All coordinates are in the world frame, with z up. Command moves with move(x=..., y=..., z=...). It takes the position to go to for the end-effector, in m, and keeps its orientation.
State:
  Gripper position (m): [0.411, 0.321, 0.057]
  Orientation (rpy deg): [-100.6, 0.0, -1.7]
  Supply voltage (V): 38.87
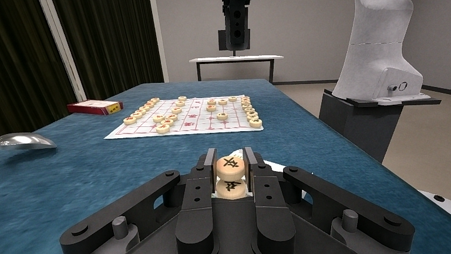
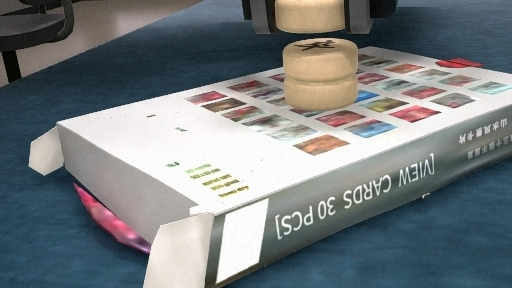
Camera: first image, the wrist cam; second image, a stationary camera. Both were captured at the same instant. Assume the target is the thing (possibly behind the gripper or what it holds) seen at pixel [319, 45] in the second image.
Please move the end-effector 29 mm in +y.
move(x=0.411, y=0.350, z=0.057)
